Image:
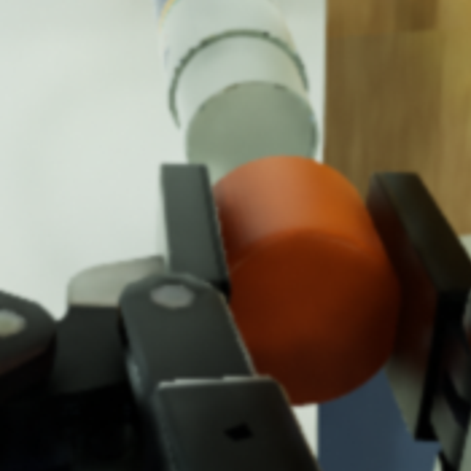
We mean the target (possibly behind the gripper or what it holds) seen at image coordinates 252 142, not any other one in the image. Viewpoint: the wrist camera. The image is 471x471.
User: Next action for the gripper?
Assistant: Swing the grasped cap's tail end 7 degrees to the far side, pivoting on its leading end. Then slide it straight on.
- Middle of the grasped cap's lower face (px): [279, 238]
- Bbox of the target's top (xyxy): [184, 80, 319, 200]
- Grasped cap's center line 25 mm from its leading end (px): [304, 323]
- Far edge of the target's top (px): [268, 198]
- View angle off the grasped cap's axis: 27 degrees
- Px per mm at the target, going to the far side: 5.0
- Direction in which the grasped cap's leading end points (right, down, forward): [-0.06, -0.40, 0.92]
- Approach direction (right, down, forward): [-0.09, -0.50, 0.86]
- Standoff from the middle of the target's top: 31.9 mm
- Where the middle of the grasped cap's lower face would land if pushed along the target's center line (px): [251, 140]
